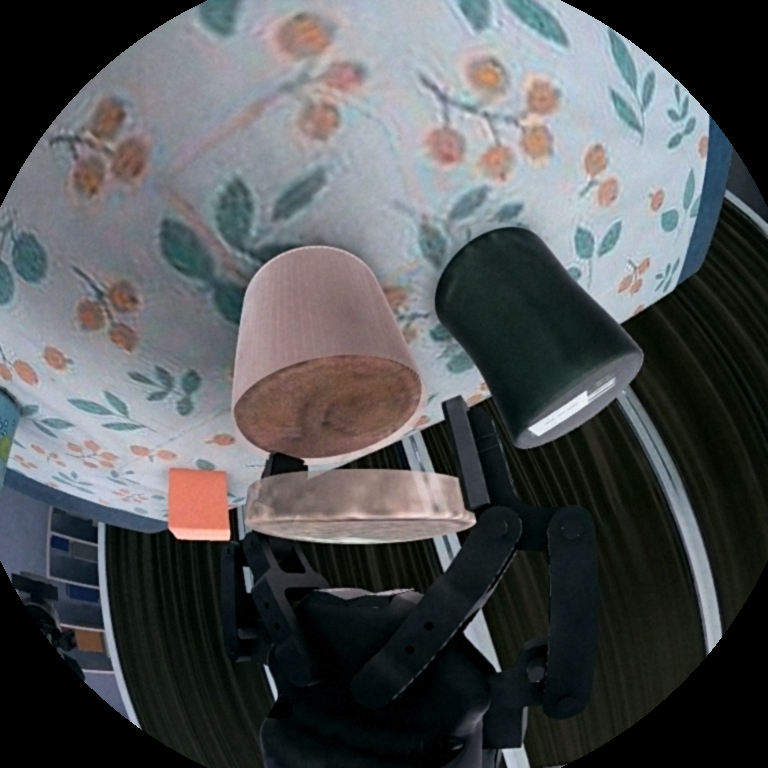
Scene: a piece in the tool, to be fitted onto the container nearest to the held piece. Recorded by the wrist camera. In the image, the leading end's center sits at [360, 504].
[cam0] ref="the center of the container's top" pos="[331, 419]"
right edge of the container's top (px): [421, 400]
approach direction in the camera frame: [-0.26, -0.78, 0.57]
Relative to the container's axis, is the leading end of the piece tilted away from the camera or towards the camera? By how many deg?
towards, 1°
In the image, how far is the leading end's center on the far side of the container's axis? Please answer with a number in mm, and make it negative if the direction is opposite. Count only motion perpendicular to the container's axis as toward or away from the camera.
8
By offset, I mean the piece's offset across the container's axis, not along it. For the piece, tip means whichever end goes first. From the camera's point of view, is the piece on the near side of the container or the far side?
The far side.
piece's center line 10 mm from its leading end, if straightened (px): [366, 529]
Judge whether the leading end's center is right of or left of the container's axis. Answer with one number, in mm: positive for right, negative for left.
4
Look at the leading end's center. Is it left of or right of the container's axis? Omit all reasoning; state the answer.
right
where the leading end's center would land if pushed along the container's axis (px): [342, 426]
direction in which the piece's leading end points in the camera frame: [-0.04, -0.81, 0.58]
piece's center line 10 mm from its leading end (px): [360, 530]
